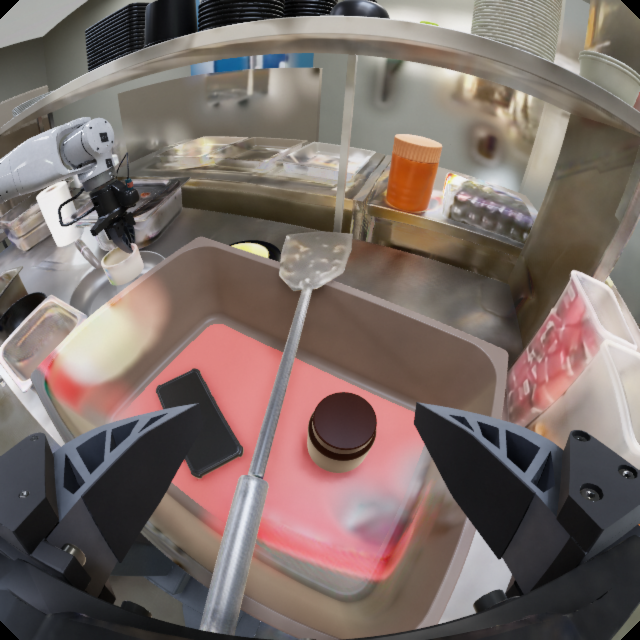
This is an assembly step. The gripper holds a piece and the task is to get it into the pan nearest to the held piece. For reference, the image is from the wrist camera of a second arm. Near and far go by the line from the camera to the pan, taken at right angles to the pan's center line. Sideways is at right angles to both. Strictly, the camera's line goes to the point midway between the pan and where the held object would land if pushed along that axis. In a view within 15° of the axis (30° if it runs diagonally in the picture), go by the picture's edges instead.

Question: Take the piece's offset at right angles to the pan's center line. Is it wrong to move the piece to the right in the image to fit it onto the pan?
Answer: Yes
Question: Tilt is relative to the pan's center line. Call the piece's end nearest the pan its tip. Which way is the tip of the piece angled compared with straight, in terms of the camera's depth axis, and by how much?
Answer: Toward the camera, 3°
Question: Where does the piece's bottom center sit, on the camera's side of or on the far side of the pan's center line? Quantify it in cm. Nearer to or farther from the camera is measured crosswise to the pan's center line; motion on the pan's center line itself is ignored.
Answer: Unclear from this view: somewhere between 0.00 cm and 1.80 cm to the far side. A closer look or another angle would help.
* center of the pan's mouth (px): [116, 283]
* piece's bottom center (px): [126, 272]
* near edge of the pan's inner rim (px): [129, 313]
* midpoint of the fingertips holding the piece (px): [132, 253]
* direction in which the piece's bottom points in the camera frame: [0.01, 0.71, 0.71]
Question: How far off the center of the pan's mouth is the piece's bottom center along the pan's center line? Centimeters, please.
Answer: Can't tell exactly at this size: about 0.00 to 2.70 cm. A closer look would help.
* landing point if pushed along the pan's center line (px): [127, 274]
